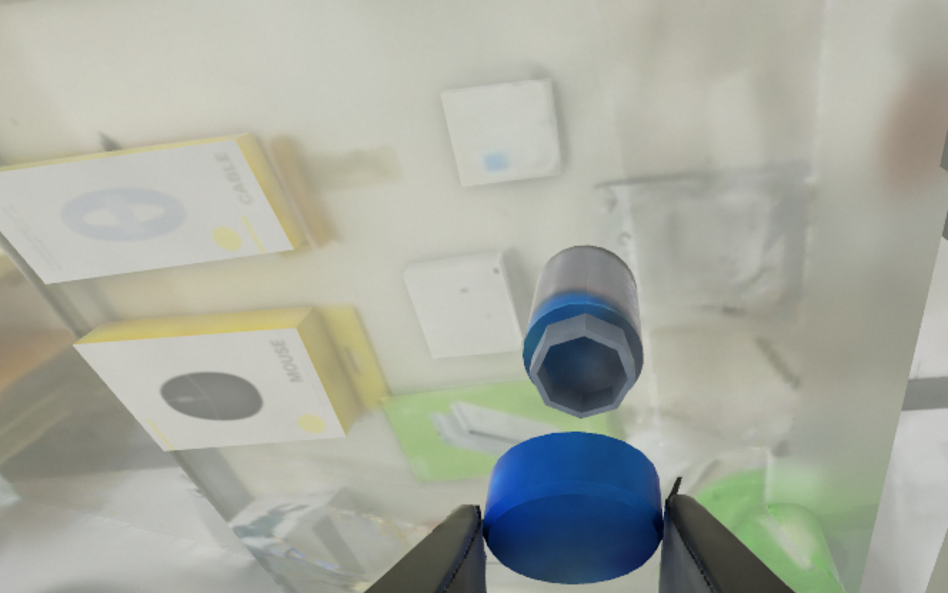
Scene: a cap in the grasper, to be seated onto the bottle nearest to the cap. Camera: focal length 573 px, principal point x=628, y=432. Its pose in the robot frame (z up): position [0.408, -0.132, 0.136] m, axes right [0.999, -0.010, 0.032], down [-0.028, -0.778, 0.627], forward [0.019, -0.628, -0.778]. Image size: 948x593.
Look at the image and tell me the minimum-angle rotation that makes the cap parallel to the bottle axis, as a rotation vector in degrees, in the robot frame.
[-9, 0, 0]
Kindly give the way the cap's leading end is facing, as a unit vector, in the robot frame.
[-0.01, 0.15, -0.99]
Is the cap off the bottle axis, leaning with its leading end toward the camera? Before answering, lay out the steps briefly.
If it were straight, the cap would be seen about 44° from end-on
It's seen about 53° from end-on
Its back end leans 53 - 44 = 9° away from the camera, so its leading end points toward the camera
So: Yes
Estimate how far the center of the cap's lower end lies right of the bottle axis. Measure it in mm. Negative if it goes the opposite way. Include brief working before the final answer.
Leading end at x=575, y=488, bottle at x=582, y=376
Gap along the axis ≈ 31.5 mm
Pushed straight on, it lands at x=581, y=375
Its miss has a component of 0.8 px left
Scale that way ≈ 5.1 px/mm
Offset = 0.8 / 5.1 = 0.2 mm
So: -0.2
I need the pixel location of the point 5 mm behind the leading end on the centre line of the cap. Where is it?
x=574, y=515
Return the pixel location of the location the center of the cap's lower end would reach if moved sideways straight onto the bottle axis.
x=576, y=489
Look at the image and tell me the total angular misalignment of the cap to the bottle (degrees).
9
